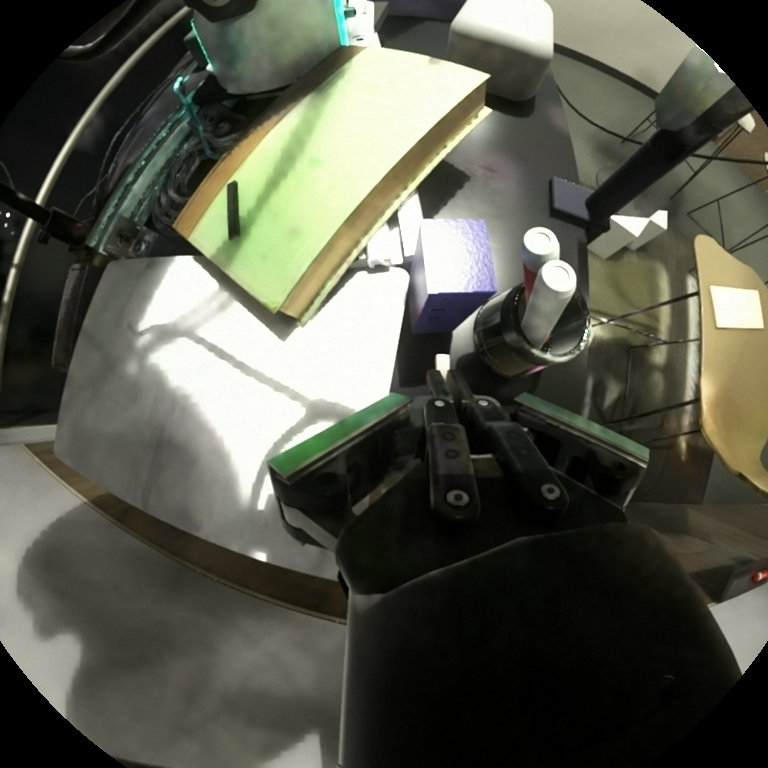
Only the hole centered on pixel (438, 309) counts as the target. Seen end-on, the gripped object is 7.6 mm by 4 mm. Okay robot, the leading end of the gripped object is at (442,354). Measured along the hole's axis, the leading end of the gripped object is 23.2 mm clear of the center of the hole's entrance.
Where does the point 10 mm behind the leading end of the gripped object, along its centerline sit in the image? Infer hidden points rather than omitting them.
(442,373)
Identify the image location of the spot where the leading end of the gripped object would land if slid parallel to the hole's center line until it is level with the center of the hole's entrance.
(438,313)
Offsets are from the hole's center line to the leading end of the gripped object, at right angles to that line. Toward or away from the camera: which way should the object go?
Toward the camera
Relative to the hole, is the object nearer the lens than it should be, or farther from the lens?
Farther
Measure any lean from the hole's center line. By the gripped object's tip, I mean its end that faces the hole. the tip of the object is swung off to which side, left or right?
right
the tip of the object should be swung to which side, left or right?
left
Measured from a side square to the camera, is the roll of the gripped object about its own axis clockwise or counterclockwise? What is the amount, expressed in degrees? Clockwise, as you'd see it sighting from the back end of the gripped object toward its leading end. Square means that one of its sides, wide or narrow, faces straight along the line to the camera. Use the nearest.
Hard to tell from this view: probably between 18° clockwise and 17° counterclockwise. A closer look or another angle would help.
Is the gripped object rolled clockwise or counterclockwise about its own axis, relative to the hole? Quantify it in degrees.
Unclear from this view: probably between 7° clockwise and 27° counterclockwise. A closer look or another angle would help.
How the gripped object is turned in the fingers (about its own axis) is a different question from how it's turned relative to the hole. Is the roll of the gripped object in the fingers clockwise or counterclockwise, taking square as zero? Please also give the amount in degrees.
Can't tell exactly from this view: somewhere between 28° clockwise and 6° counterclockwise. I'd look again from closer, or from another side.
